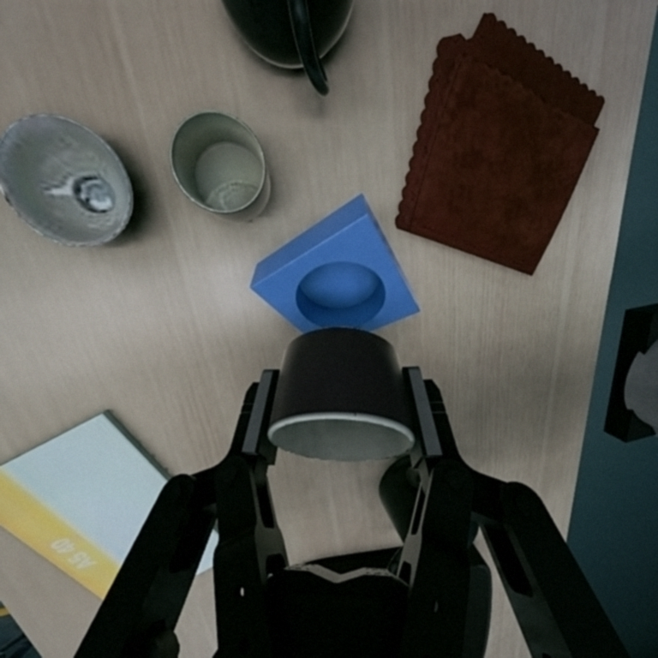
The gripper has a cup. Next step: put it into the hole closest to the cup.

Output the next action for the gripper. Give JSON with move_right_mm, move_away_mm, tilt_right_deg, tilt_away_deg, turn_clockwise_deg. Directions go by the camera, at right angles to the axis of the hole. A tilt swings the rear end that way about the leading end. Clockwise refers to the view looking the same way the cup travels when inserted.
{"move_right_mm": 2.1, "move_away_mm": 9.2, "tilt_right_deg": 3, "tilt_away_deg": 0, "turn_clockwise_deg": 0}

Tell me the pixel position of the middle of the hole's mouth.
(340, 300)

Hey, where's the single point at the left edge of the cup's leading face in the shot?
(287, 360)

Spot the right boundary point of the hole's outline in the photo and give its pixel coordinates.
(385, 297)

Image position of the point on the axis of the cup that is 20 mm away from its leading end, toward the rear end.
(339, 396)

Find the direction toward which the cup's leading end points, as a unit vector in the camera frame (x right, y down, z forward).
[0.05, -0.76, 0.65]

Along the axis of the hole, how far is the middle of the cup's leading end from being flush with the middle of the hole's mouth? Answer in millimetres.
55.3 mm

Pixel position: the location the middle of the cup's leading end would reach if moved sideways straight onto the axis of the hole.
(344, 369)

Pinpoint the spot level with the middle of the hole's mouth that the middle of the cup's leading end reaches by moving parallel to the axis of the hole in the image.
(336, 289)
